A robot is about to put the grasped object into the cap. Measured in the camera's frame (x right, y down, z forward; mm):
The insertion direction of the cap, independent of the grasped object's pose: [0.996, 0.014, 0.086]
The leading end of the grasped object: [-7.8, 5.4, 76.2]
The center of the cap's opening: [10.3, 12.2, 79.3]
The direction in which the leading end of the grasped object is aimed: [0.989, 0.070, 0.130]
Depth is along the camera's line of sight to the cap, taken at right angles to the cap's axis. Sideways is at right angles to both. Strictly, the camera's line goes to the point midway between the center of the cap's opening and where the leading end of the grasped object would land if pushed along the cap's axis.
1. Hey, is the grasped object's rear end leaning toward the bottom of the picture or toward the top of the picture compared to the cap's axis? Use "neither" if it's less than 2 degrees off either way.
up

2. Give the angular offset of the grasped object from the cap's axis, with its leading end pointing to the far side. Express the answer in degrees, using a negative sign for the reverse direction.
2.9

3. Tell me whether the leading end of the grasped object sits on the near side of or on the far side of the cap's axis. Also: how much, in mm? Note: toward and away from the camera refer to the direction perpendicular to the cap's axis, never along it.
2.2 mm to the near side

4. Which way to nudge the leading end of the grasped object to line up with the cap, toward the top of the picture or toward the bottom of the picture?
down
